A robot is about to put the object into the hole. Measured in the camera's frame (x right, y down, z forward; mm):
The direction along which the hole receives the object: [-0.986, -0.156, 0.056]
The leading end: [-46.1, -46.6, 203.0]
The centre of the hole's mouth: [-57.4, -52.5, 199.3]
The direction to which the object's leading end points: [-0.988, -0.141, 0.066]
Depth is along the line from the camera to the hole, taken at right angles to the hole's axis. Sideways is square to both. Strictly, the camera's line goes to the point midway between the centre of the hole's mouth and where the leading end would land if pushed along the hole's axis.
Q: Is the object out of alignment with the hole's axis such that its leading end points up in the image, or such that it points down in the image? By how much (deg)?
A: Down, 1 deg
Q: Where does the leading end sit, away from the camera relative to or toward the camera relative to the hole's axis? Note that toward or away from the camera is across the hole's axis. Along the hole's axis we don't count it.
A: Away
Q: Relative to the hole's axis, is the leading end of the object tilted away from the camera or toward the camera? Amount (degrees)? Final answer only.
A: 0 deg
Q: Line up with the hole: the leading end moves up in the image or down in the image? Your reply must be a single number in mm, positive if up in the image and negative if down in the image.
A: +4.8
